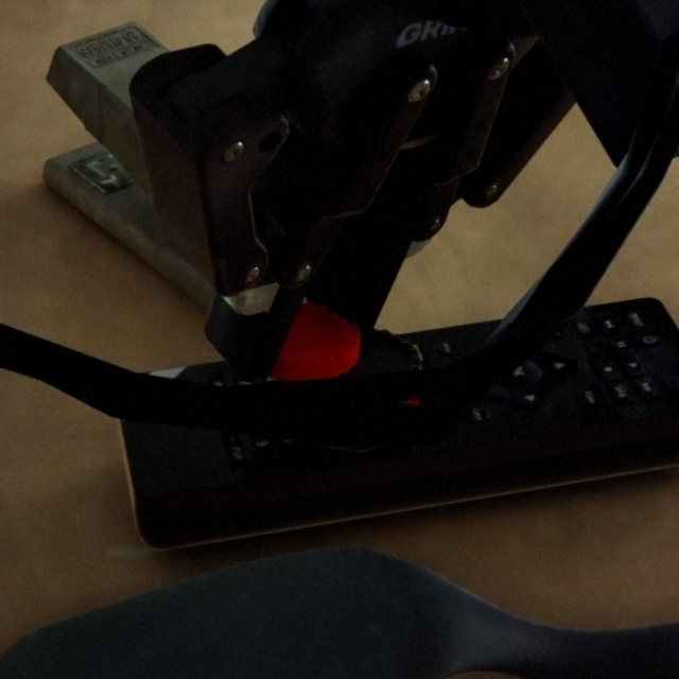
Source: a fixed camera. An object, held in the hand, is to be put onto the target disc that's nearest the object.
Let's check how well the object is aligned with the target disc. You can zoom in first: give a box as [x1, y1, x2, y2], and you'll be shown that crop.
[10, 170, 410, 570]
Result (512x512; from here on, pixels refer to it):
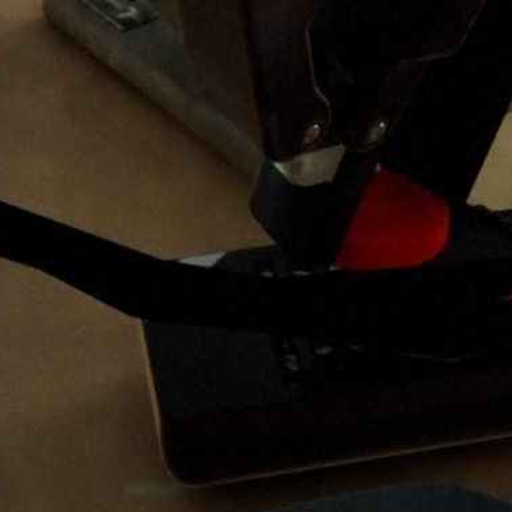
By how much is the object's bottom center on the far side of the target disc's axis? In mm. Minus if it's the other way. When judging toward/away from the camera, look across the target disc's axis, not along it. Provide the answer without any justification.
-5.2
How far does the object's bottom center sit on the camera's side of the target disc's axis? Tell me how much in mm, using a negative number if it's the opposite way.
5.2
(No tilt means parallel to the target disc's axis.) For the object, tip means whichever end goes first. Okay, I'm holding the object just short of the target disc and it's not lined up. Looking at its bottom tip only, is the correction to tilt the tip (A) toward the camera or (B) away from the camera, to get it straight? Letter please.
B
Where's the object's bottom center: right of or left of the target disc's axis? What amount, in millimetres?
left, 16.7 mm
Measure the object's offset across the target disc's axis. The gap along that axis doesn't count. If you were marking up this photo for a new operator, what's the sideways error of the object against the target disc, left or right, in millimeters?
Left, 16.7 mm
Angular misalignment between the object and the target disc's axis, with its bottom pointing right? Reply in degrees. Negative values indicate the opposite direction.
-6
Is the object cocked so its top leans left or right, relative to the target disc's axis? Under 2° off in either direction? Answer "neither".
right
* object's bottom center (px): (366, 232)
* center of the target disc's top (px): (447, 245)
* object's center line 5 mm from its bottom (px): (367, 211)
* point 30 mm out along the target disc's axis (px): (444, 124)
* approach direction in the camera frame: [0.03, 0.82, 0.58]
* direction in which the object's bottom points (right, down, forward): [-0.07, 0.87, 0.49]
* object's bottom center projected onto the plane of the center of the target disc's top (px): (368, 263)
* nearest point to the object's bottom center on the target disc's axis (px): (446, 214)
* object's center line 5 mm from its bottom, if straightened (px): (365, 212)
